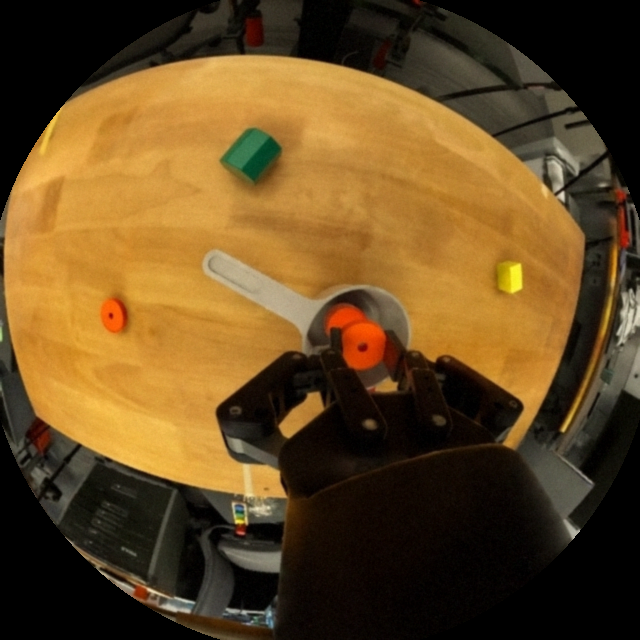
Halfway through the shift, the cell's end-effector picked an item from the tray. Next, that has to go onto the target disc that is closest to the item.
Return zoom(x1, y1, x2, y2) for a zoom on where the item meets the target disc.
zoom(300, 270, 400, 370)
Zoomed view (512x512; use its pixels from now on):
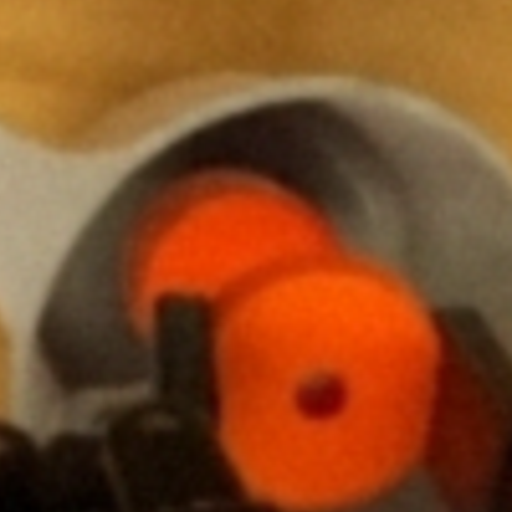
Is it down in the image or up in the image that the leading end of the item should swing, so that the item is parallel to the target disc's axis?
down
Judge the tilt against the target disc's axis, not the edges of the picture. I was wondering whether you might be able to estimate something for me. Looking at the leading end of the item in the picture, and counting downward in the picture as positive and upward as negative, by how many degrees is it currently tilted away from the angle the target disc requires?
-5°
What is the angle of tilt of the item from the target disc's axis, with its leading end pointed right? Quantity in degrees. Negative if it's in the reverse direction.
+10
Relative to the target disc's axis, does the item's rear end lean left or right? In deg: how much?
10° left
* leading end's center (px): (309, 367)
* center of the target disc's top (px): (246, 297)
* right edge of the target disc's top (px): (350, 292)
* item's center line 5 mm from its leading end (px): (314, 383)
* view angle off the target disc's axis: 23°
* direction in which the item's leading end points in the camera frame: [0.02, -0.36, 0.93]
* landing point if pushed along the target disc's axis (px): (249, 297)
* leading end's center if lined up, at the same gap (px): (306, 367)
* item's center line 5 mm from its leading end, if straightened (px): (320, 380)
